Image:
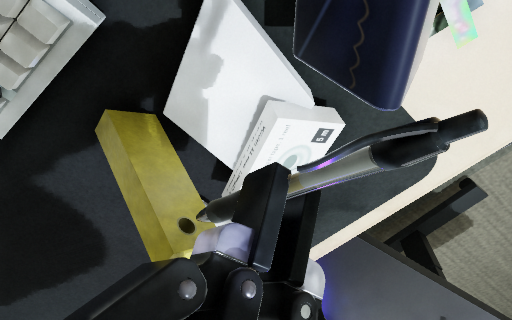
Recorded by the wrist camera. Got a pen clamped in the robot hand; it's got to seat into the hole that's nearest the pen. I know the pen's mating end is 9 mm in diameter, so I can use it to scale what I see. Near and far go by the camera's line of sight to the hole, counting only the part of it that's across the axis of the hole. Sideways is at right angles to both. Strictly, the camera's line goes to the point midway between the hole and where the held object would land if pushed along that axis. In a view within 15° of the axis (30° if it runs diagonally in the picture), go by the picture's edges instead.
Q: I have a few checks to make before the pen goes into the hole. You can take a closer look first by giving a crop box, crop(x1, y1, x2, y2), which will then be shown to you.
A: crop(160, 160, 260, 260)
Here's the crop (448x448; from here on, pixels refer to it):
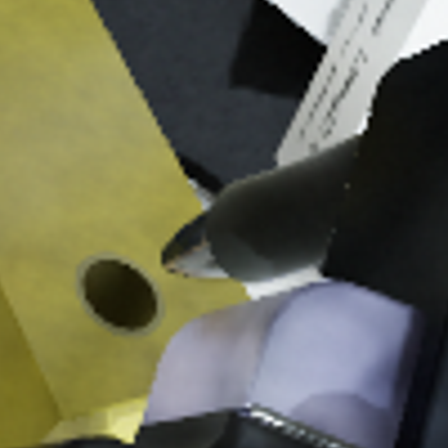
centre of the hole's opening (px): x=120, y=294
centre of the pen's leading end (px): x=174, y=257
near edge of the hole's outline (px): x=99, y=317
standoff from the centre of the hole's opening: 7 mm
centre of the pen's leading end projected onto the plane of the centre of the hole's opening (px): x=146, y=290
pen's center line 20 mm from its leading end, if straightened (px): x=265, y=153
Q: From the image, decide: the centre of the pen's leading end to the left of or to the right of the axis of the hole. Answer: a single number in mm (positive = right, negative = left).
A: +2
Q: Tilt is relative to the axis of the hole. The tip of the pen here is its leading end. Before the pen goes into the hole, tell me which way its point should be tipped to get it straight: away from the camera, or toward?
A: Toward
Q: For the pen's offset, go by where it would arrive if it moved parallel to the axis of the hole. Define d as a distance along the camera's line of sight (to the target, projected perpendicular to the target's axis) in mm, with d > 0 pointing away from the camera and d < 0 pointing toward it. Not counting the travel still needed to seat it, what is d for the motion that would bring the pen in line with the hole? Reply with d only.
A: -3
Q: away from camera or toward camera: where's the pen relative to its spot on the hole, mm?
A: away from camera, 3 mm
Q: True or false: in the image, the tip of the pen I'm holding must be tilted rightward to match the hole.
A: True
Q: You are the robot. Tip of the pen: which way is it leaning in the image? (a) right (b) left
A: b
